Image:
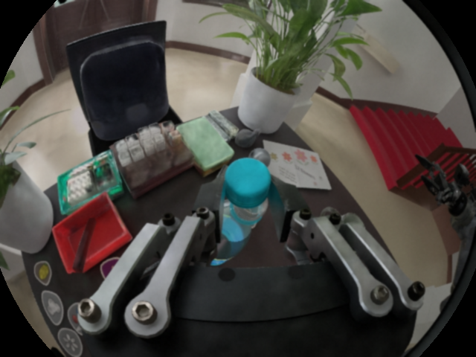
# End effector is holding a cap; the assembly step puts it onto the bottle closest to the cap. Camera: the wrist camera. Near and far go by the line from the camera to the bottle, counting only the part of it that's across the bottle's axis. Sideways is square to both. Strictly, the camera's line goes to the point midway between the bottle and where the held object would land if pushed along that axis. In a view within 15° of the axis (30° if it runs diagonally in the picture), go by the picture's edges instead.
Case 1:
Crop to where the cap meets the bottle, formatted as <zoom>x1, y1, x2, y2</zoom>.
<zoom>180, 150, 280, 250</zoom>
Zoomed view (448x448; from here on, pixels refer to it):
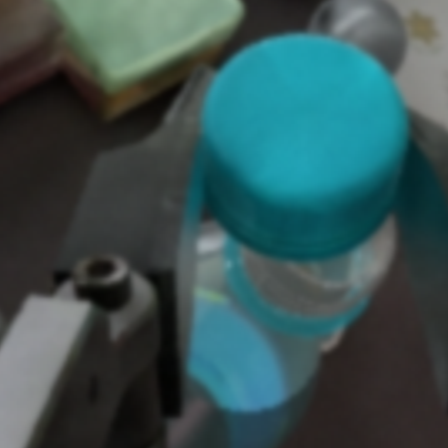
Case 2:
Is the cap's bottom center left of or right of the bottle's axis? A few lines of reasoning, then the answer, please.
Bottom at [299, 170], bottle at [330, 225]
Gap along the axis ≈ 8.3 mm
Pushed straight on, it lands at [283, 193]
Its miss has a component of 56.8 px left
Scale that way ≈ 5.93 px/mm
Offset = 56.8 / 5.93 = 9.6 mm
Answer: left
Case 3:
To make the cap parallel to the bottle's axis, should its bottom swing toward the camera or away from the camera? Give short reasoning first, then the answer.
Bottom at [299, 170]
10 mm back along its center line: [303, 138]
If it were straight, that would be at [320, 139]
The difference has a component of 8.0 px toward the camera
At about 5.41 px/mm, that's 8.0 / 5.41 = 1.5 mm
Its back end leans asin(1.5 / 10) = 9° that way, so its bottom points away from the camera
Answer: toward
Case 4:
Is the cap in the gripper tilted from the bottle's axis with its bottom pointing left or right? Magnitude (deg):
12° right
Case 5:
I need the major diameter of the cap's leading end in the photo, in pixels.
201
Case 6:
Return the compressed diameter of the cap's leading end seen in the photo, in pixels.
176
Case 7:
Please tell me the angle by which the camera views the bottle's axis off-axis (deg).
32
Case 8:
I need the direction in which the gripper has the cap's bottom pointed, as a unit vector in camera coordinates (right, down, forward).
[-0.02, 0.52, 0.85]
